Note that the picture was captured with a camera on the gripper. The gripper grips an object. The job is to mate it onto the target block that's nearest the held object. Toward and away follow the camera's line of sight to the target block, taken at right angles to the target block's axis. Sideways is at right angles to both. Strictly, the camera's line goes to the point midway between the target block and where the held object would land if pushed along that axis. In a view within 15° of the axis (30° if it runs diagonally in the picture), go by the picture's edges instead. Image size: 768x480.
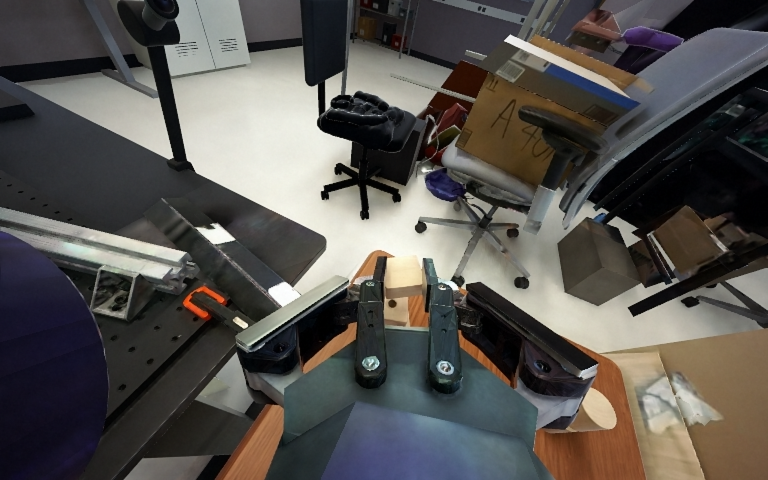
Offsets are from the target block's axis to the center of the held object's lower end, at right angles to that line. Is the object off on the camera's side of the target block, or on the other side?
the other side
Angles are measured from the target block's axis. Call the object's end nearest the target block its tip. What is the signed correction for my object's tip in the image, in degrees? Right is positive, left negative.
-11°
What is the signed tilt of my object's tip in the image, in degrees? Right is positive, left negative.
11°
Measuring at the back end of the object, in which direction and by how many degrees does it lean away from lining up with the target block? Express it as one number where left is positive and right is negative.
+11°
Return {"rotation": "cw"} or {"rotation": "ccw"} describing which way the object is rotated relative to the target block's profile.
{"rotation": "ccw"}
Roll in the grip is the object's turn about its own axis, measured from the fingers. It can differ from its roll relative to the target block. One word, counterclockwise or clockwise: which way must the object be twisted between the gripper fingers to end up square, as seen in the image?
clockwise
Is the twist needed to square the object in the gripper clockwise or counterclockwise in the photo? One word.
clockwise
